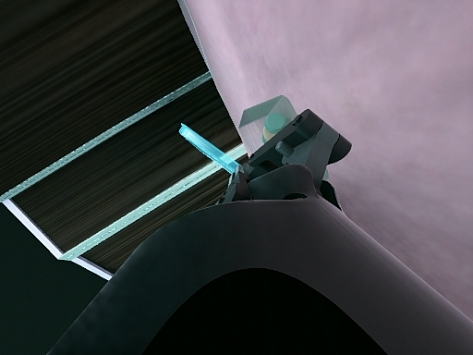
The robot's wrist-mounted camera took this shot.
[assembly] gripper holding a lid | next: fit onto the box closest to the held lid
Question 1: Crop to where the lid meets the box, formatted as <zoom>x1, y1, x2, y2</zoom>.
<zoom>150, 10, 380, 240</zoom>
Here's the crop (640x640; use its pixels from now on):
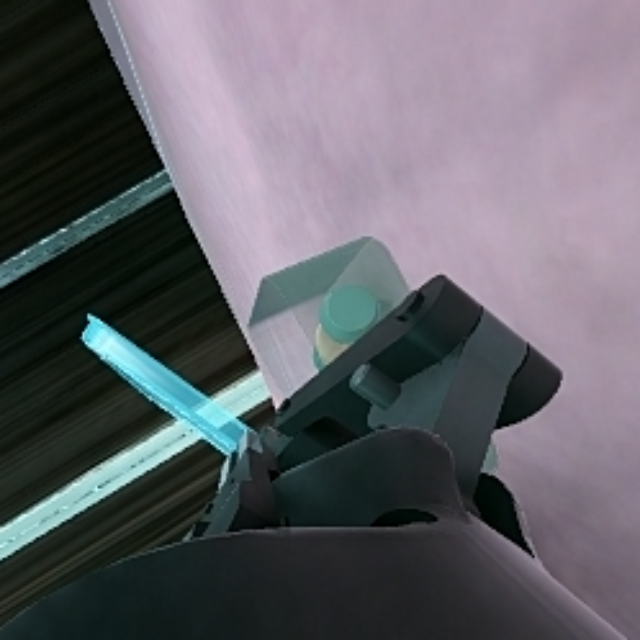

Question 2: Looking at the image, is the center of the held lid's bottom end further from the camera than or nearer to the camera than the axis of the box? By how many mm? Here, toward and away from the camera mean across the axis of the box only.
Can't tell exactly from this view: somewhere between 3.0 mm further and 26.0 mm further. I'd look again from closer, or from another side.

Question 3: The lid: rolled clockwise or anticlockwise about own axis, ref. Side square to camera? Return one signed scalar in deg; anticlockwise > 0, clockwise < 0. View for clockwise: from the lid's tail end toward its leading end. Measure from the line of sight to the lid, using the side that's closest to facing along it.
+9

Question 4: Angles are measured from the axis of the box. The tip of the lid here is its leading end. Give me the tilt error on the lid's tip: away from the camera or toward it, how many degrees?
Away from the camera, 2°

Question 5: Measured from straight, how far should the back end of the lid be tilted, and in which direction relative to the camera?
2°, away from the camera

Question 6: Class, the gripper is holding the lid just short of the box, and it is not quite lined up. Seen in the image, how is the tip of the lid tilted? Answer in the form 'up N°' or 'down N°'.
up 22°

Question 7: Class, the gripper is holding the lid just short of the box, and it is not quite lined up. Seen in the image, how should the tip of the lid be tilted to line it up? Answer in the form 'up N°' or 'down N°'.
down 22°

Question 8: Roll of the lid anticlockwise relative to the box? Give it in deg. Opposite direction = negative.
+10

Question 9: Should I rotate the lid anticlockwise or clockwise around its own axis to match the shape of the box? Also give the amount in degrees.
clockwise, 10°

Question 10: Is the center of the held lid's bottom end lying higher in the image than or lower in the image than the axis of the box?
higher

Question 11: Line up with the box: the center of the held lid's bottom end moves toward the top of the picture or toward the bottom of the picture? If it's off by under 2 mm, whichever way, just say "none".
down
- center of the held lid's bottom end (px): (224, 425)
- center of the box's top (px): (320, 417)
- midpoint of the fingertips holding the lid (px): (258, 465)
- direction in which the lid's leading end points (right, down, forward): [0.59, -0.81, 0.03]
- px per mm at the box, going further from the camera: 0.5
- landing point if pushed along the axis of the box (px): (294, 381)
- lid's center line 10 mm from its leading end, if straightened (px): (208, 435)
